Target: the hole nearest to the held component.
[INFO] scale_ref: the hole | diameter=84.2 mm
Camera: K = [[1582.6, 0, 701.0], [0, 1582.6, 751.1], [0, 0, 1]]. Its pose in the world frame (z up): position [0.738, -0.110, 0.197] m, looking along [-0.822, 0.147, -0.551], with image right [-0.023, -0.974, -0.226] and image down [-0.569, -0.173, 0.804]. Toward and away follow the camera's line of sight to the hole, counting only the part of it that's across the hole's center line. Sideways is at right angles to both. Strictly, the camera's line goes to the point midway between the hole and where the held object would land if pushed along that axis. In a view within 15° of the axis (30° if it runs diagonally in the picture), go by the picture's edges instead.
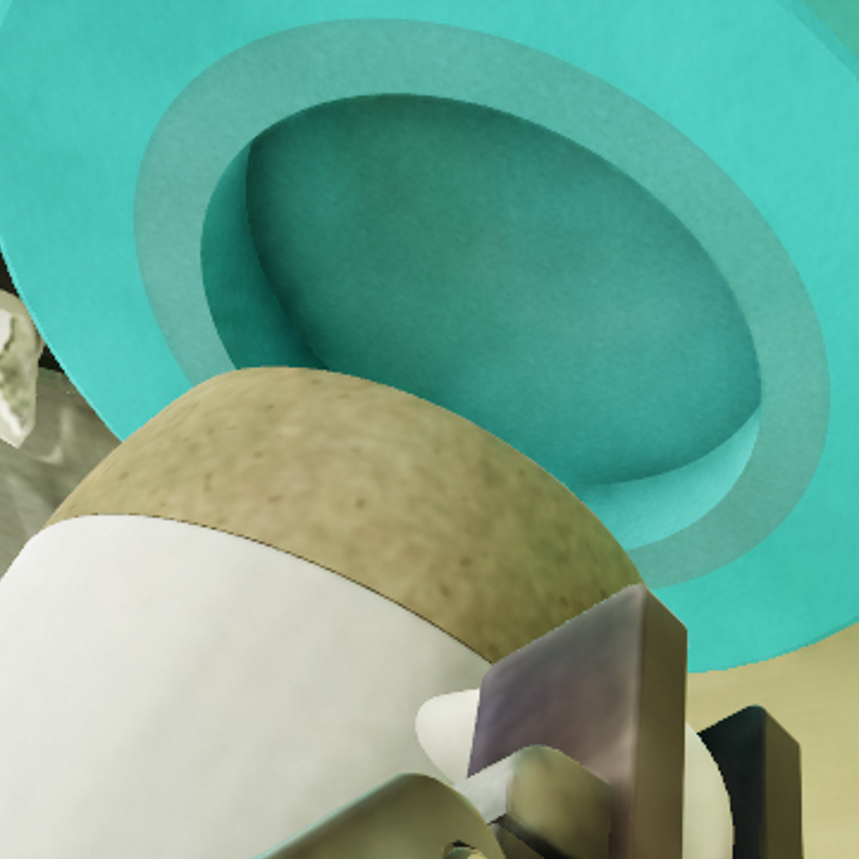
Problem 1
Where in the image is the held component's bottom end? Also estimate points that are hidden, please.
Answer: (419, 550)
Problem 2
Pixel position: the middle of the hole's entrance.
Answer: (479, 357)
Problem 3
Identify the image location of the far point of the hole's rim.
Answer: (409, 519)
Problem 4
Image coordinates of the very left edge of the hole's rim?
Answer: (203, 222)
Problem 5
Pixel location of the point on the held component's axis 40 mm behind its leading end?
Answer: (292, 783)
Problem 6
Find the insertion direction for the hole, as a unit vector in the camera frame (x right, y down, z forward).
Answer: [0.23, -0.80, 0.55]
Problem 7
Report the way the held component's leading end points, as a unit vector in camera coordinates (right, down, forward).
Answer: [0.34, -0.83, 0.44]
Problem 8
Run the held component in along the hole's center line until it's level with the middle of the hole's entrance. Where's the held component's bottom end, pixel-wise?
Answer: (478, 418)
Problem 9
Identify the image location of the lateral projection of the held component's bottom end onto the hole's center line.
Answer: (419, 491)
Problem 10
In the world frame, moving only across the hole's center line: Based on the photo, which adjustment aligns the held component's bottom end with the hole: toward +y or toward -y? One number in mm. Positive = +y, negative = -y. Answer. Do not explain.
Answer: -2.1
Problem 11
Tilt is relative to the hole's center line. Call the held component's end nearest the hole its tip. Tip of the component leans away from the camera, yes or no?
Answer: No
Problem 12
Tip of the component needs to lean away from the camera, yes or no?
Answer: Yes
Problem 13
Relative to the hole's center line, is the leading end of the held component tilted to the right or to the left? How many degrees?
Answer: right, 4°
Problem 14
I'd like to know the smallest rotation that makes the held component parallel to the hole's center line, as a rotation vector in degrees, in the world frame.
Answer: [7, 6, 0]
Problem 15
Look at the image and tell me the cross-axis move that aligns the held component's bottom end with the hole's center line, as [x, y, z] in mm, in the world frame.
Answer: [12.4, -2.1, 0.0]
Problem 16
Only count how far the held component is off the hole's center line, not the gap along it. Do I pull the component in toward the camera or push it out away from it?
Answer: Pull it in toward the camera, 12.1 mm.
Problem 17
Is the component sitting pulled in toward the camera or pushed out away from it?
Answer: Pushed out away from the camera, 12.1 mm.
